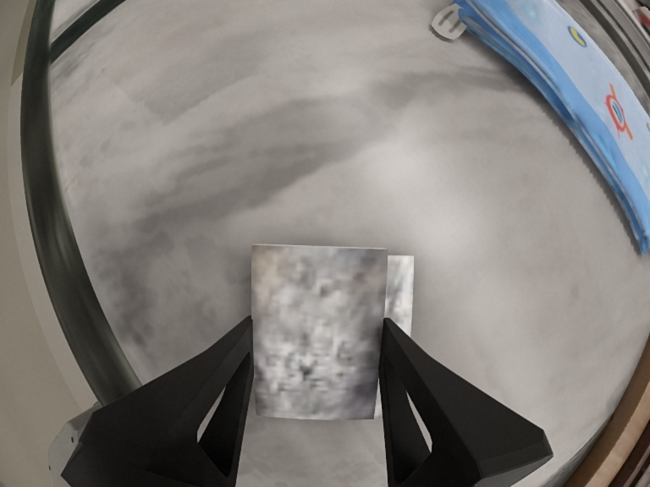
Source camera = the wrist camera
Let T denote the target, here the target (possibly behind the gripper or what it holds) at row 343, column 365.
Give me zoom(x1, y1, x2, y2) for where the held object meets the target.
zoom(140, 130, 460, 450)
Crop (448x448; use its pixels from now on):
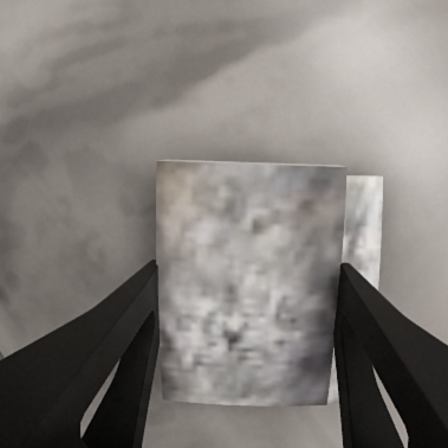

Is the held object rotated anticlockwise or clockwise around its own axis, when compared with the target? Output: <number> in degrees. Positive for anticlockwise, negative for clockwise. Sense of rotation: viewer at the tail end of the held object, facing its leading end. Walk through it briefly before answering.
Across its leading end, its midline runs from [166, 279] to [330, 284]
Matched to the target, that would run from [166, 280] to [330, 284]
So it's rolled about 0°
Answer: 0

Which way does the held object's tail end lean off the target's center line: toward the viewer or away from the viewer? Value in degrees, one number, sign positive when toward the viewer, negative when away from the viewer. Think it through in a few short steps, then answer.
If it were straight, the held object would be seen about 14° from end-on
It's seen about 19° from end-on
Its tail end leans 19 - 14 = 5° away from the viewer, so its leading end points toward the viewer
Answer: -5

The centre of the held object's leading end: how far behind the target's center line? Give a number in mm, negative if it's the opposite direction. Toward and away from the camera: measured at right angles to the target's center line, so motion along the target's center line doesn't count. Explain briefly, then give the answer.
Leading end at [248, 283], target at [314, 298]
Gap along the axis ≈ 7.8 mm
Pushed straight on, it lands at [249, 277]
Its miss has a component of 34.0 px toward the viewer
Scale that way ≈ 2.96 px/mm
Offset = 34.0 / 2.96 = 11.5 mm
Answer: -11.5
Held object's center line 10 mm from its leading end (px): [247, 295]
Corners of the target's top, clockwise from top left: [251, 172], [384, 175], [367, 401], [246, 404]
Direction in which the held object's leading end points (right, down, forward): [-0.01, -0.03, 1.00]
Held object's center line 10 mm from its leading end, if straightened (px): [247, 292]
